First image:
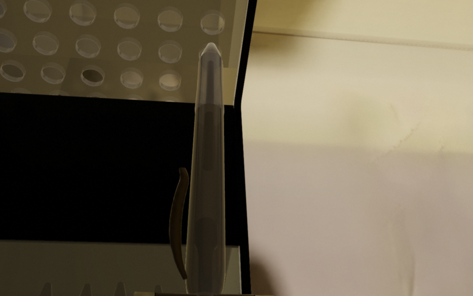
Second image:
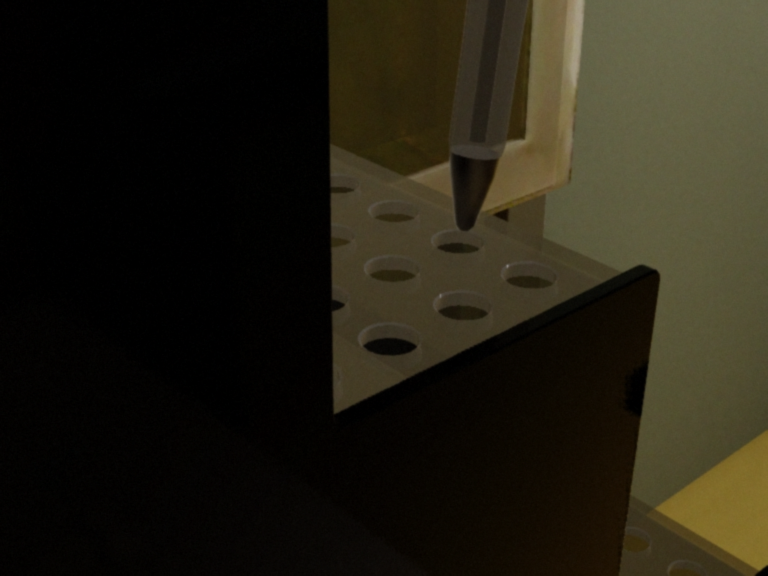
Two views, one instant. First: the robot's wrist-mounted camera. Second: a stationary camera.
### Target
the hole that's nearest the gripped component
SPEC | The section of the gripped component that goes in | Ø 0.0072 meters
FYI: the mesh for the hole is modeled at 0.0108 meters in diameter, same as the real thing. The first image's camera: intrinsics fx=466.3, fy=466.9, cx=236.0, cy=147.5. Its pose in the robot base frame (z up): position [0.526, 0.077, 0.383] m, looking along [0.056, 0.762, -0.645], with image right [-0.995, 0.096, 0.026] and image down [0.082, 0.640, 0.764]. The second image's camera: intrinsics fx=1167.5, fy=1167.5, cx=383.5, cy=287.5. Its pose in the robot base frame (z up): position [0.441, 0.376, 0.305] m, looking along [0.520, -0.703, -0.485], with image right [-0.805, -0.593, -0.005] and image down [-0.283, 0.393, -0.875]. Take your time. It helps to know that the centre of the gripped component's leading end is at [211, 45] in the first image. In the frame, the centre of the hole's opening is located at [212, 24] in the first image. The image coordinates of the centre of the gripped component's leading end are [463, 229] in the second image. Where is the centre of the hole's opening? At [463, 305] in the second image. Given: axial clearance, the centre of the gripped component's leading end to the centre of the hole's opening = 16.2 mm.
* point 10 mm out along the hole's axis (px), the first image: [212, 37]
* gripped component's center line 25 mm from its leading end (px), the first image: [210, 73]
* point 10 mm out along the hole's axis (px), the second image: [464, 259]
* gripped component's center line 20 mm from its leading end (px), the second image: [479, 125]
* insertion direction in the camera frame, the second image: [0.01, 0.87, 0.48]
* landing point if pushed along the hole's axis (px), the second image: [461, 304]
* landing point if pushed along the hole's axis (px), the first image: [211, 24]

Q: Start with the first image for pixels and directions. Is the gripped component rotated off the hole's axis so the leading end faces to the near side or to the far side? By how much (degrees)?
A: 10° to the far side

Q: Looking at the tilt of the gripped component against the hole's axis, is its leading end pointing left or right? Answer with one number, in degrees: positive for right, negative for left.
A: 0

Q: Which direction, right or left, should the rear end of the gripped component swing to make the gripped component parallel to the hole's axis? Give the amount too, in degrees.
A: 0°
